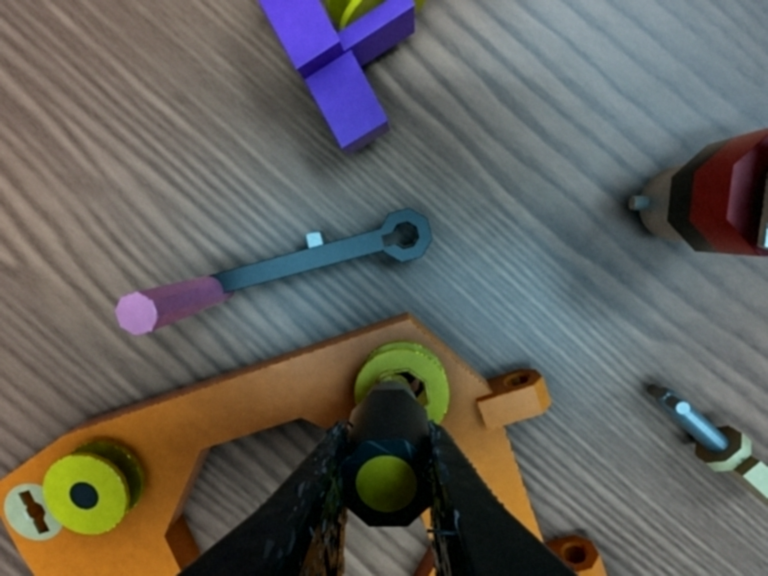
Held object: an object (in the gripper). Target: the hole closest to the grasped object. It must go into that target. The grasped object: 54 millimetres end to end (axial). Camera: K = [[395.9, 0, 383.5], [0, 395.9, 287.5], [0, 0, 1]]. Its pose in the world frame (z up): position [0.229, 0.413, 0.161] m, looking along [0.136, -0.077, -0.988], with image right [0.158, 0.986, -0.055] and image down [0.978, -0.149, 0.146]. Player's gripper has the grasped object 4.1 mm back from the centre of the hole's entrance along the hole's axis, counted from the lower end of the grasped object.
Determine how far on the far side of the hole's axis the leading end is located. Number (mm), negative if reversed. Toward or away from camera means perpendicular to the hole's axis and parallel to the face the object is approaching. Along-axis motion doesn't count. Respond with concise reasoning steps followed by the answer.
Leading end at (391, 384), hole at (401, 395)
Gap along the axis ≈ 4.1 mm
Pushed straight in, it lands at (392, 380)
Its miss has a component of 14.7 px towards the camera
Scale that way ≈ 2.67 px/mm
Offset = 14.7 / 2.67 = 5.5 mm
Final answer: -5.5
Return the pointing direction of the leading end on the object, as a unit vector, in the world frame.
[-0.01, -0.01, -1.00]
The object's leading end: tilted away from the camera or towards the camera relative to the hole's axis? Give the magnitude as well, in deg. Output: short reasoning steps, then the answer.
If it were straight, the object would be seen about 22° from end-on
It's seen about 22° from end-on
Its tail end leans 22 - 22 = 0°
Final answer: 0°
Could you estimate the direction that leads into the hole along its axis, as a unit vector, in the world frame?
[0.00, 0.00, -1.00]
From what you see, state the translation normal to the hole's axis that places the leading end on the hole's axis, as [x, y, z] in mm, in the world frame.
[6.1, 2.4, 0.0]
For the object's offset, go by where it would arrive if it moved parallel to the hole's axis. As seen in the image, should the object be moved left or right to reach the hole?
Right
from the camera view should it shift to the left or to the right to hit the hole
to the right
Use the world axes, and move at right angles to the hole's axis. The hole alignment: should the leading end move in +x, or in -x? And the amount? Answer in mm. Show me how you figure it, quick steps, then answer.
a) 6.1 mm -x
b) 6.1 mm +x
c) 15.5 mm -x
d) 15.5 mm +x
Move right ≈ 3.6 mm, along [0.21, 0.98, 0.00]
Move away from the camera ≈ 5.5 mm, along [0.98, -0.21, 0.00]
x: 3.6 × 0.21 + 5.5 × 0.98 = 6.1 mm
Final answer: b
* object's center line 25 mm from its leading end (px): (390, 419)
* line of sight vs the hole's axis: 24°
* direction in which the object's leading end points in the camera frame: [0.04, -0.15, 0.99]
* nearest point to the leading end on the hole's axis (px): (401, 400)
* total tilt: 1°
